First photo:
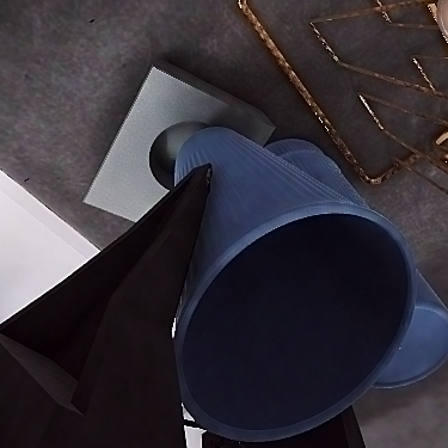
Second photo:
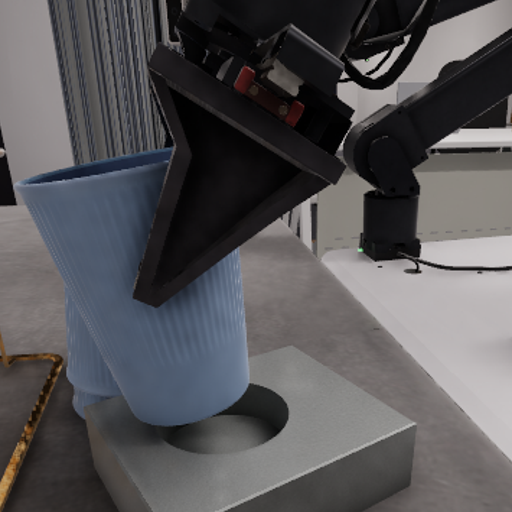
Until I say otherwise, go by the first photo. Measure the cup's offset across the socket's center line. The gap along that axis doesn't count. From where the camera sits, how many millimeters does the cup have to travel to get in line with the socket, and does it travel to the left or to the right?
16 mm, to the left
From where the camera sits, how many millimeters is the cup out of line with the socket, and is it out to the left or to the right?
16 mm, to the right
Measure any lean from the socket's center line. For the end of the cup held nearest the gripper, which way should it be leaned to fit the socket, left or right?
left
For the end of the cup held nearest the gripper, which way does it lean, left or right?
right
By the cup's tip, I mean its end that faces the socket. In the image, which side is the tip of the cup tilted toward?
Left
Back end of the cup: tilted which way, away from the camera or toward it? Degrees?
Toward the camera, 4°
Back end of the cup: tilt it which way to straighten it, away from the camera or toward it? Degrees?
Away from the camera, 4°
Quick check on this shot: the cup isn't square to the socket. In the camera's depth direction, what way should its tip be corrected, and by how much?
Toward the camera, 4°
